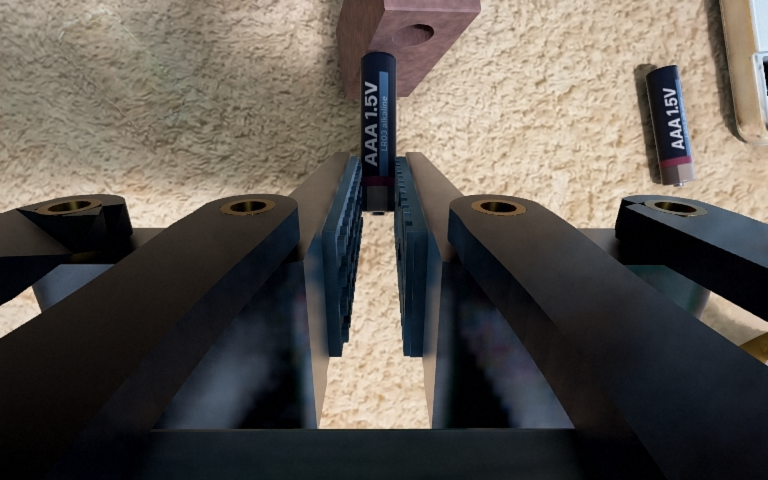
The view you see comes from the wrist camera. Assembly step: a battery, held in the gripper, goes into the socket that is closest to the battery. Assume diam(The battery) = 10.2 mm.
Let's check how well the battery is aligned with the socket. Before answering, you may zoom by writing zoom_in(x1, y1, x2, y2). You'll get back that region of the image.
zoom_in(290, 0, 540, 250)
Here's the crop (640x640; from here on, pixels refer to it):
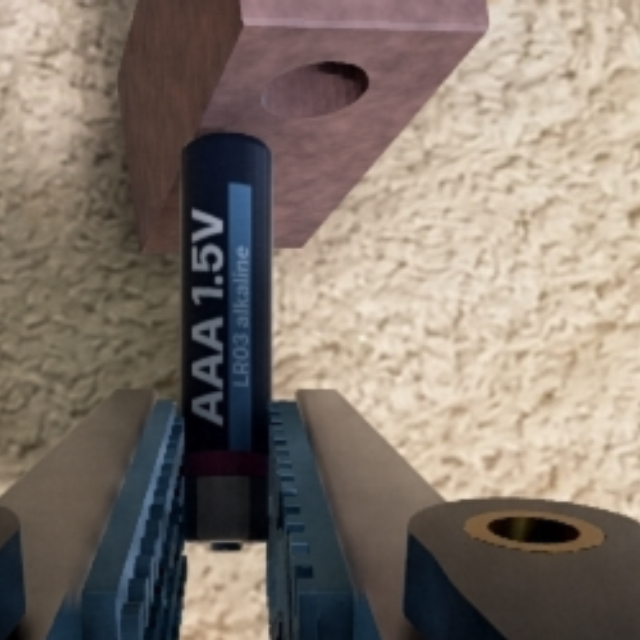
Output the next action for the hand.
Swing the battery's rear end 7° to the right, pivoting on its leading end. Move the battery 10 mm to the right and 4 mm nearer to the camera. Then push it straight in.
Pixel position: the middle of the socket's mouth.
(314, 91)
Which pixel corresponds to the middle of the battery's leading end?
(226, 149)
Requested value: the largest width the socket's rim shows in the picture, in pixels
110 px
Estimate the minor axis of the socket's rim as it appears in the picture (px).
53 px
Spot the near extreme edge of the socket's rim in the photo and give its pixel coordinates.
(313, 63)
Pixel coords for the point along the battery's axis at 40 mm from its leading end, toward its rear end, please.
(226, 512)
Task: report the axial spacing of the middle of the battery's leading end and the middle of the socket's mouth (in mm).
3 mm
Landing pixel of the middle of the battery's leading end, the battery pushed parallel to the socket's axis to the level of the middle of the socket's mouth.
(222, 123)
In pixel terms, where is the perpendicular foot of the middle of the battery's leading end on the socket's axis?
(318, 119)
